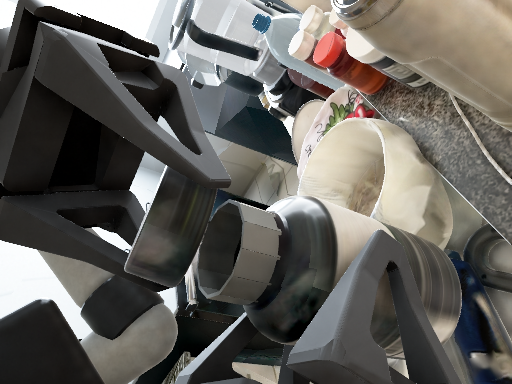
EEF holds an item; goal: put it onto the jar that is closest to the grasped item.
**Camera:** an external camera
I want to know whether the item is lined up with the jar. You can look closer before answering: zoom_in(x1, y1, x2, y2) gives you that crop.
zoom_in(110, 150, 300, 340)
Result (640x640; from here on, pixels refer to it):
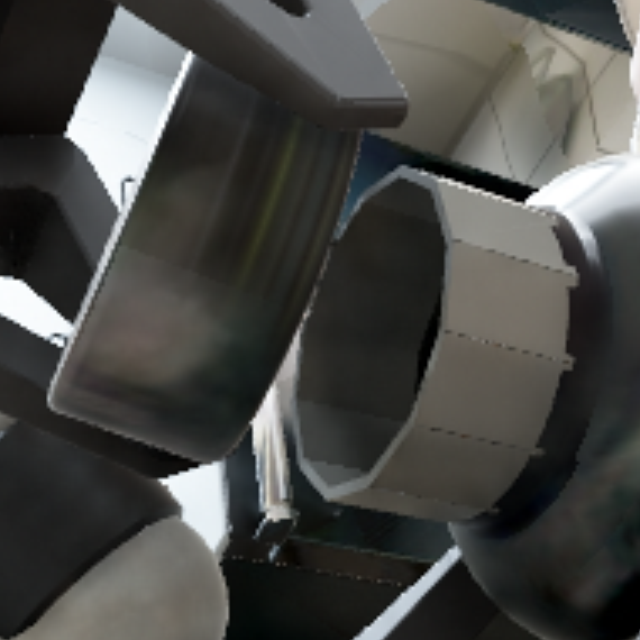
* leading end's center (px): (287, 276)
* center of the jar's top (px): (363, 328)
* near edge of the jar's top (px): (436, 348)
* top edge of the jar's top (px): (405, 165)
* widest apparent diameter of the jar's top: 340 px
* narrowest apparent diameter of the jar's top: 134 px
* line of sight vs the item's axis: 82°
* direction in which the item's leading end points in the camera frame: [0.89, 0.38, 0.24]
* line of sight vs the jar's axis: 67°

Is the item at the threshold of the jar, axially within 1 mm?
no
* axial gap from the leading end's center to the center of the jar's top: 11 mm
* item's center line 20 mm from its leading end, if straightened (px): (124, 234)
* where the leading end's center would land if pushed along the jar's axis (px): (366, 296)
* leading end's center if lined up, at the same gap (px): (283, 308)

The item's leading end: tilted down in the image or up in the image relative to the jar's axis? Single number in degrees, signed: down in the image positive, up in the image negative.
6

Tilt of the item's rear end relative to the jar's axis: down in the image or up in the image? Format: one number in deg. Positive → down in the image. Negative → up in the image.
-6

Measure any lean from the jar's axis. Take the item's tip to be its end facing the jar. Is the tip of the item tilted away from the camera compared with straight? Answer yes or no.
no

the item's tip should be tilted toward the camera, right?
no
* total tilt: 13°
